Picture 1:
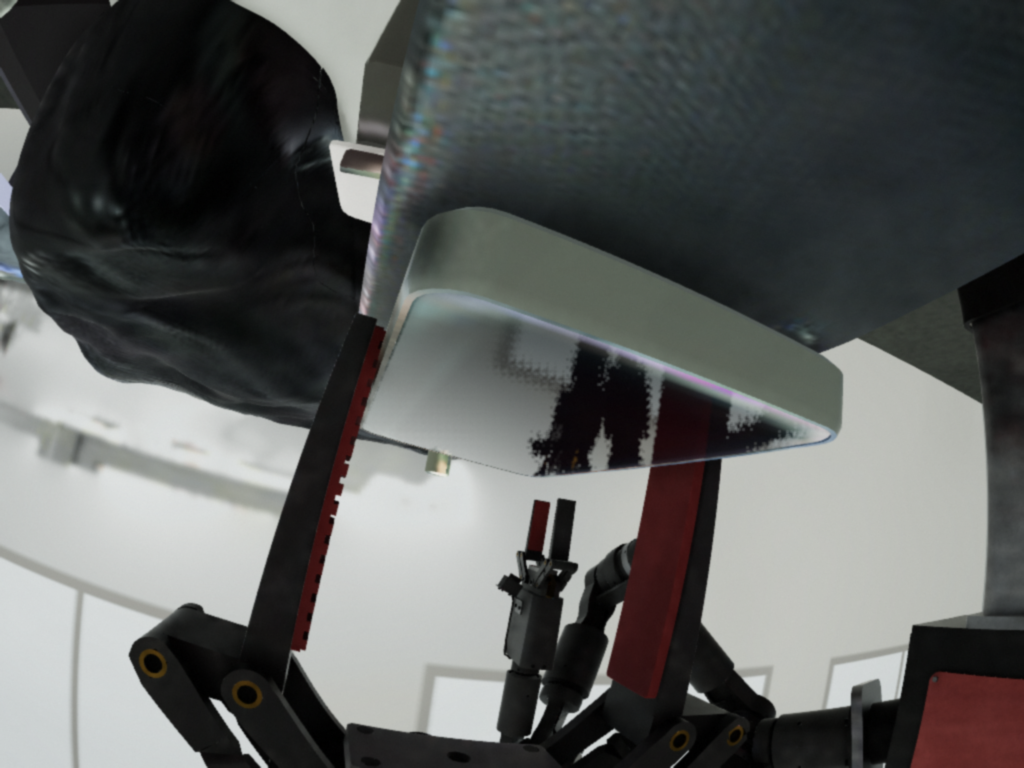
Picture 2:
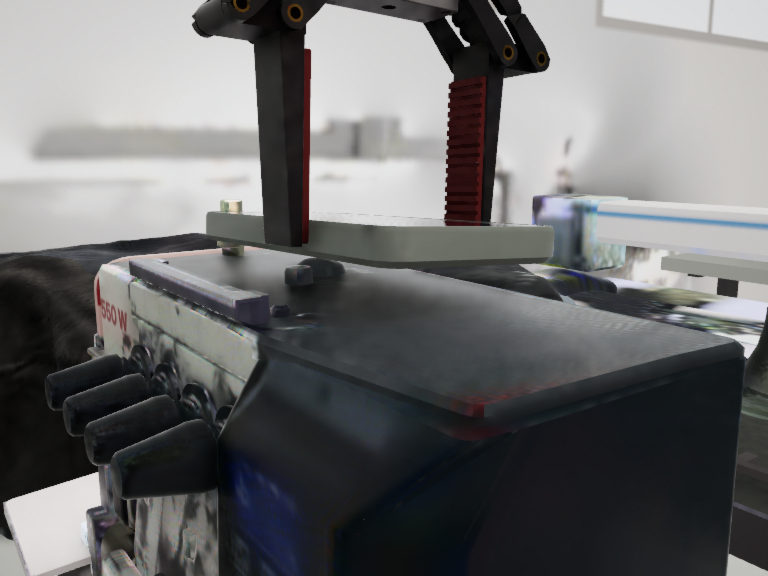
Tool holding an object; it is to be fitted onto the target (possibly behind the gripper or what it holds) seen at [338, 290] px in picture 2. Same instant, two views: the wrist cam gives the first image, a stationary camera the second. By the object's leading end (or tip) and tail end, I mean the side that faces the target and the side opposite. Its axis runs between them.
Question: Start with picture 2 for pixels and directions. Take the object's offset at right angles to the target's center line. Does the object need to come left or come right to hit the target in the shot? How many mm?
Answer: Left, 7.8 mm

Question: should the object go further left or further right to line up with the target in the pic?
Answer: further left

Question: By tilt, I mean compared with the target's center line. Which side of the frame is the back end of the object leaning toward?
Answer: Right

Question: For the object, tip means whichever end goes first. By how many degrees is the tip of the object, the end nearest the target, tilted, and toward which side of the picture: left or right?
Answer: 2° to the left

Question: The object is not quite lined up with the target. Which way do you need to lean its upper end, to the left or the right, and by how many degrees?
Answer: To the left, 2°

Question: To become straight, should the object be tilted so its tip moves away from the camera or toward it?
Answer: It should be tilted so its tip moves away from the camera.

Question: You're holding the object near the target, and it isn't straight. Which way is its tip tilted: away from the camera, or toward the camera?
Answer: toward

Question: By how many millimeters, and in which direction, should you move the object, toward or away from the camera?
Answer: 9.3 mm toward the camera
